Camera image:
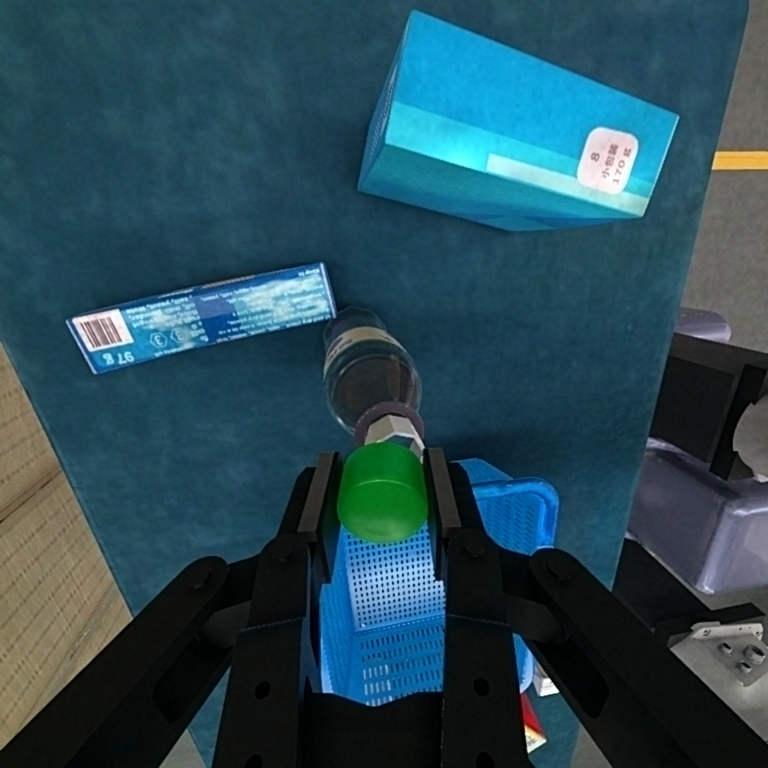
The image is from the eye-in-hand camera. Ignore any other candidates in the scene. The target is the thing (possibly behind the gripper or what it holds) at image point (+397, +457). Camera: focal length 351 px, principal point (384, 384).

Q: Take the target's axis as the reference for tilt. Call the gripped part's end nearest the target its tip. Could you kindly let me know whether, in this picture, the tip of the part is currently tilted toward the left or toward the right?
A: The tip is tilted toward the right.

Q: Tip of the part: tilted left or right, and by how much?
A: Right by 11°

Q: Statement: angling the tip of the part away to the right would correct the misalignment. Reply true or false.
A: false

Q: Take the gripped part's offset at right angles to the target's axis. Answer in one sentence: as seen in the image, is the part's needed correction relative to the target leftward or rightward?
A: Its needed correction is rightward.

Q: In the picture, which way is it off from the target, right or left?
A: left

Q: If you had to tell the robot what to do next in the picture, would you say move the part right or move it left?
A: I'd say move it right.

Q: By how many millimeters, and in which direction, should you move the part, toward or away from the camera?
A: 5.1 mm away from the camera

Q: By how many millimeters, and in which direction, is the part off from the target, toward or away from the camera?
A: 5.1 mm toward the camera
